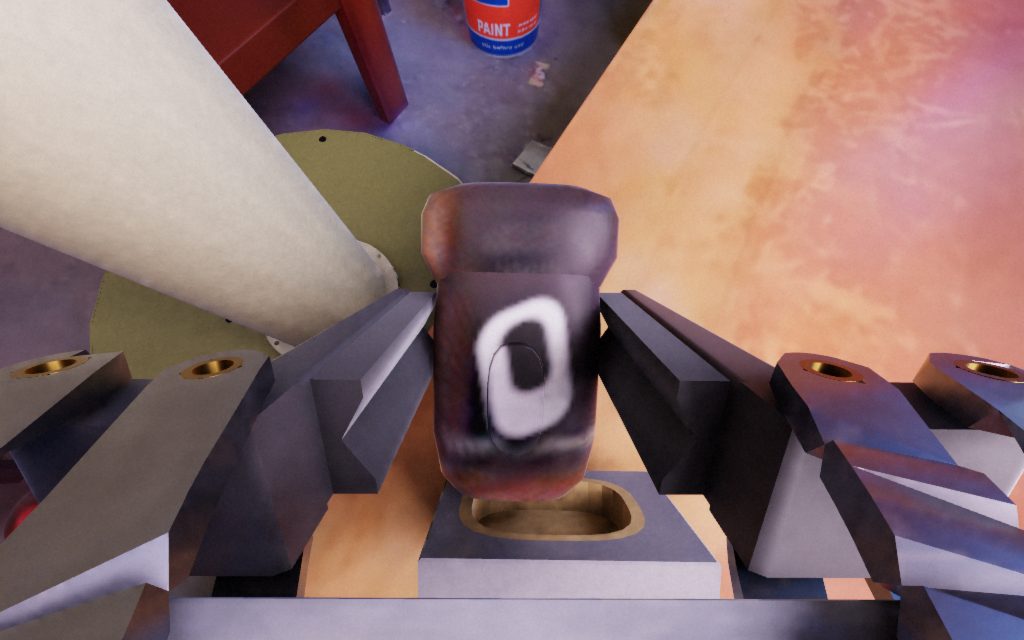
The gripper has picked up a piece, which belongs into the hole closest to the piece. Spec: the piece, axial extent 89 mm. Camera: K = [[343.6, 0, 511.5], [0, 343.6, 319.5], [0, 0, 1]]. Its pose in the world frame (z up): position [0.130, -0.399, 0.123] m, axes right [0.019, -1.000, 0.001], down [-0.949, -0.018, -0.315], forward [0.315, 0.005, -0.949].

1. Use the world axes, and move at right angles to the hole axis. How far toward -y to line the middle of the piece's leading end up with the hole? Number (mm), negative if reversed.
11
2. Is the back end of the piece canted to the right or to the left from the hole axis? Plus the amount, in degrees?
right, 1°
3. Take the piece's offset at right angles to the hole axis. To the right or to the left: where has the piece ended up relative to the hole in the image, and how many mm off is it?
To the left, 11 mm
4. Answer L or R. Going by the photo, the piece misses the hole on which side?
L
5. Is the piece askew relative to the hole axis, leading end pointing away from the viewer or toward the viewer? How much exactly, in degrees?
away, 1°
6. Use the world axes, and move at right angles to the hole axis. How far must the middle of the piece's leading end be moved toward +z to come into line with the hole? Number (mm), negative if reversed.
6
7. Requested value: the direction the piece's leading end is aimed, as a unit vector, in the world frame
[-0.91, 0.01, -0.41]
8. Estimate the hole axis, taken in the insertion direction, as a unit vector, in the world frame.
[-0.92, 0.00, -0.39]
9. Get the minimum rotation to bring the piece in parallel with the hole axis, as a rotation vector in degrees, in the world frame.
[0, 1, 0]
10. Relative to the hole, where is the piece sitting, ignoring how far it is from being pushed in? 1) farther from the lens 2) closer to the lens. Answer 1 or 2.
1
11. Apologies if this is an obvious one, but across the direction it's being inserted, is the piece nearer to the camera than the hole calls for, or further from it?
further
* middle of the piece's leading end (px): (512, 488)
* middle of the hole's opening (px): (549, 503)
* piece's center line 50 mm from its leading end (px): (516, 328)
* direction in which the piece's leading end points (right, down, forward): [-0.03, 0.99, 0.10]
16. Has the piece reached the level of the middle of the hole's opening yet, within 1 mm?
yes
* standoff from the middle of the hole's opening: 0 mm
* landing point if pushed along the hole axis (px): (512, 489)
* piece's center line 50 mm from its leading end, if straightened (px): (515, 328)
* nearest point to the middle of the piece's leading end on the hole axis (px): (549, 502)
